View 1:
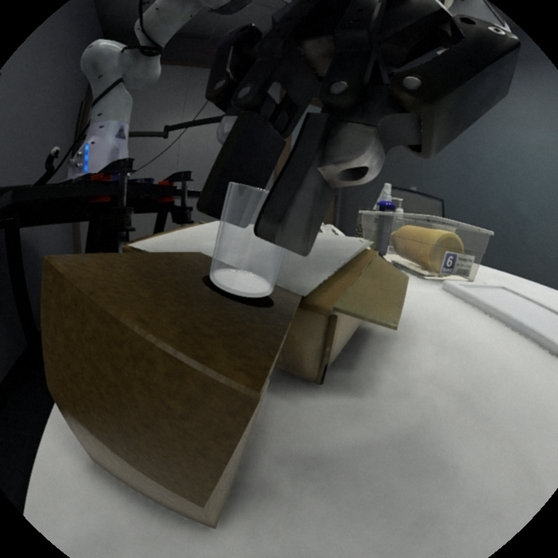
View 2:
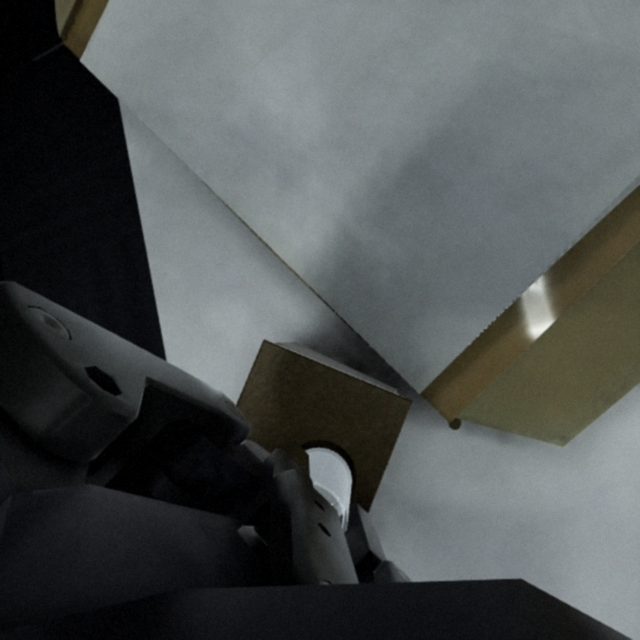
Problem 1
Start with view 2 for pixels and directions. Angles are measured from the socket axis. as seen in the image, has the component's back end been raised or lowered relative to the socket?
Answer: it's been lowered.

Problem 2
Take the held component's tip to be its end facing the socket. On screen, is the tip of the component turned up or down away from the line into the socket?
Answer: up

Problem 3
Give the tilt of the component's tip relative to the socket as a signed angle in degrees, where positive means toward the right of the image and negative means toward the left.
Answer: +7°

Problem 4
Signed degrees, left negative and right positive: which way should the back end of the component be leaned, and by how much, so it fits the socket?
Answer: +7°
